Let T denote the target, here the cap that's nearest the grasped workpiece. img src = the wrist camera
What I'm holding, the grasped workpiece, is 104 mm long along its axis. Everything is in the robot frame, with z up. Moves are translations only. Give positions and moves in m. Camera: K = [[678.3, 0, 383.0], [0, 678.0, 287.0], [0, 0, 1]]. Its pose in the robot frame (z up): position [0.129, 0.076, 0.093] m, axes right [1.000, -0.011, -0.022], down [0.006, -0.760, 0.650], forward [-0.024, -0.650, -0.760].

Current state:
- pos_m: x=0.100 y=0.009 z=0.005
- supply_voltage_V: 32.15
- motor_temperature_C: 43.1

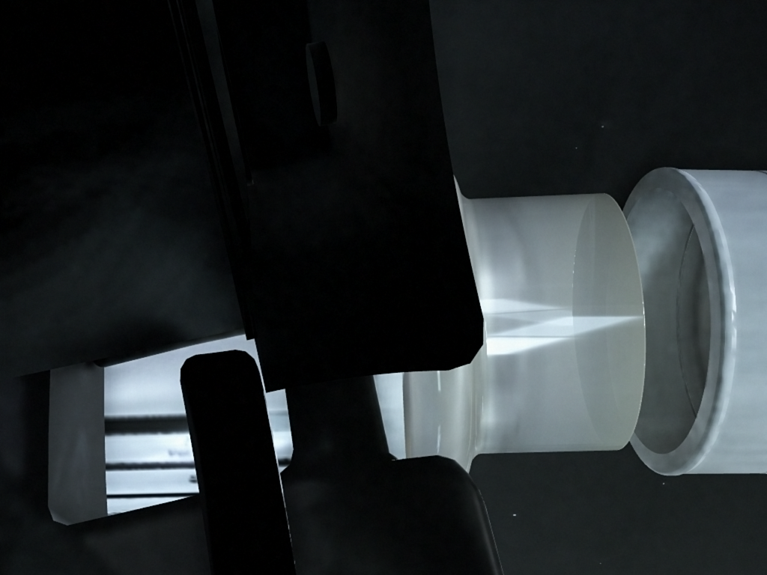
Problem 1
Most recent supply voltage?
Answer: 32.15 V
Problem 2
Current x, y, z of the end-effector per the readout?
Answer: x=0.100 y=0.009 z=0.005
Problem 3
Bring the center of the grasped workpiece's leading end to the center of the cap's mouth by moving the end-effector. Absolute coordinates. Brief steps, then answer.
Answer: Now at x=0.100 y=0.009 z=0.005
Move by x=0.006 y=0.002 z=0.002
x: 0.100 + 0.006 = 0.106
y: 0.009 + 0.002 = 0.011
z: 0.005 + 0.002 = 0.007
Final answer: x=0.106 y=0.011 z=0.007
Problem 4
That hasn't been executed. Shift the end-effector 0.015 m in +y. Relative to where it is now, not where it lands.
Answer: x=0.000 y=0.015 z=0.000
